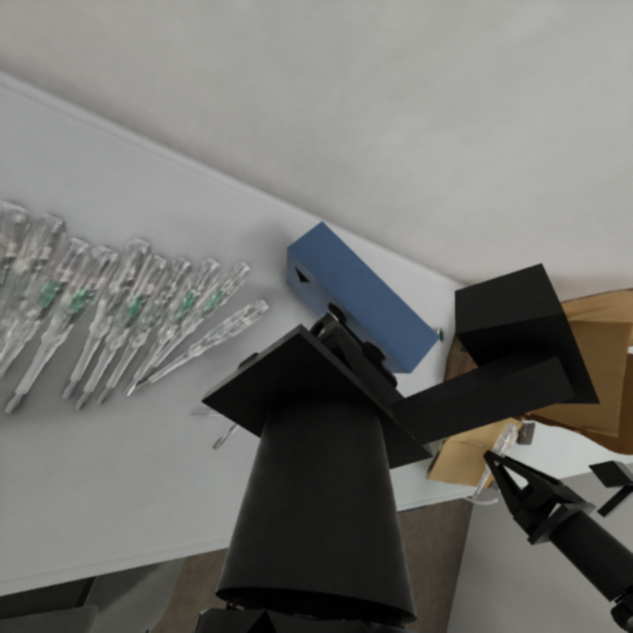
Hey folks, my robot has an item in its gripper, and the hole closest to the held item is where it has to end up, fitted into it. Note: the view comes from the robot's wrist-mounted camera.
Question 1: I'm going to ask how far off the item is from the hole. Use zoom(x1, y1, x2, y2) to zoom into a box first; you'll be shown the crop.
zoom(280, 270, 380, 370)
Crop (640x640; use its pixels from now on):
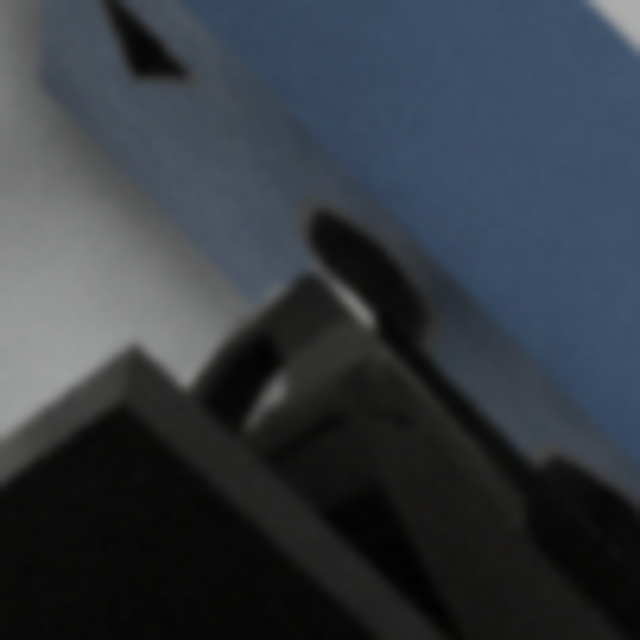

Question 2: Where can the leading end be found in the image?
(346, 297)

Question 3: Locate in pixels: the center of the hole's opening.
(368, 278)

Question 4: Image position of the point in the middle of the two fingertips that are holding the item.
(316, 321)

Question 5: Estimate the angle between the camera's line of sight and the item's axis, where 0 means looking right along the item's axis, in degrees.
80°

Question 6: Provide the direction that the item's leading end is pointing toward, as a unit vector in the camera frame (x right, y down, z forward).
[0.67, -0.73, 0.12]

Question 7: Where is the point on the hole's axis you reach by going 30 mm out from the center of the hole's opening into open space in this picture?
(218, 421)

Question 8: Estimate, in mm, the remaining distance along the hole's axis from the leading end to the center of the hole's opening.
6 mm

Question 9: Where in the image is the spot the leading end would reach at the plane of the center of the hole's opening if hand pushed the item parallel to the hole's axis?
(373, 271)

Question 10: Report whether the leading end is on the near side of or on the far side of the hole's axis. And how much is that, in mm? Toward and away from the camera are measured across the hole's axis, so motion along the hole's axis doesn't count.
Unclear from this view: probably between 6 mm to the near side and 6 mm to the far side. A closer look or another angle would help.

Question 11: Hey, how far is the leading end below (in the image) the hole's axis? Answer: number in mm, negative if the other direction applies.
0

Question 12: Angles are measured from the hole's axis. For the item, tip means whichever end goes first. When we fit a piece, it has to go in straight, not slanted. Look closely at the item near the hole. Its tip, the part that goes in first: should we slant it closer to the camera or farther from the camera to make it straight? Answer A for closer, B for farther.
B

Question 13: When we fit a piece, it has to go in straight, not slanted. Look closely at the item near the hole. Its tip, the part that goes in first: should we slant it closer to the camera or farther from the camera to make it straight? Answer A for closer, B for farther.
B
